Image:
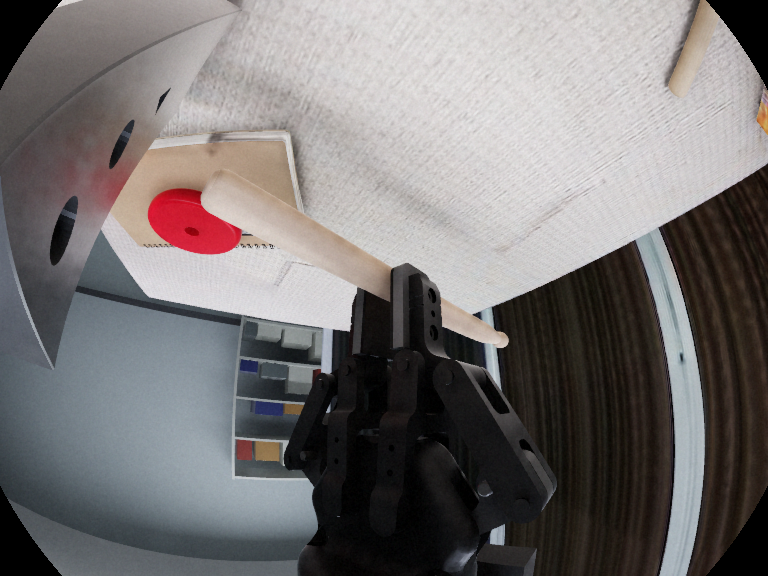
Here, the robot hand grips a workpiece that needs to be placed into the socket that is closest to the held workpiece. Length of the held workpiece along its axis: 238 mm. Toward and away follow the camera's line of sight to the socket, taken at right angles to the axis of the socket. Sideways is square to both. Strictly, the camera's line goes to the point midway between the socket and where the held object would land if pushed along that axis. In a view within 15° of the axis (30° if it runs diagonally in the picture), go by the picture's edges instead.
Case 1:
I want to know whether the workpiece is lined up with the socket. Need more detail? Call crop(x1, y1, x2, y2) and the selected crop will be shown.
crop(0, 10, 330, 340)
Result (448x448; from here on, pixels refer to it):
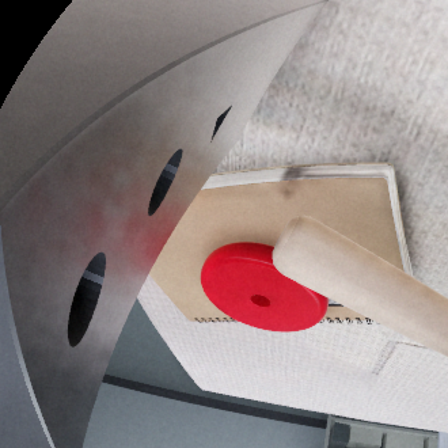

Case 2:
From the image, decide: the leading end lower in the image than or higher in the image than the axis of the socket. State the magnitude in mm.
0 mm

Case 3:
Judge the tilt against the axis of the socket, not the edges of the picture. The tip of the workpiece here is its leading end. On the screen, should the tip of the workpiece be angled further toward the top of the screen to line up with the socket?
No

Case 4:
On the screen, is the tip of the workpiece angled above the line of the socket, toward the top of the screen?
Yes

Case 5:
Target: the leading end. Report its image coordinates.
(280, 236)

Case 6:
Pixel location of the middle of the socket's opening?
(165, 182)

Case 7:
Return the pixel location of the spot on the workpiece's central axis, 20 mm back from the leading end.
(350, 273)

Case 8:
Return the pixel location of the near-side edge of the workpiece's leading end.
(281, 237)

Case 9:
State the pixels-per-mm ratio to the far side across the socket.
0.9

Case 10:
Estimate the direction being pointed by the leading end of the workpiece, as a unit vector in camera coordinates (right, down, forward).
[-0.66, -0.33, -0.68]

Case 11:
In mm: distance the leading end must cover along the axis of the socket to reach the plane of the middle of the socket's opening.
32 mm

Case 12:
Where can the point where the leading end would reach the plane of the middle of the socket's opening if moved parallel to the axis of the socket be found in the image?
(163, 182)

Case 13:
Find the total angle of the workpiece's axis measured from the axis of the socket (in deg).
3

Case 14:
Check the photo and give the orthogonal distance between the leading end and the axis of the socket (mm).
2
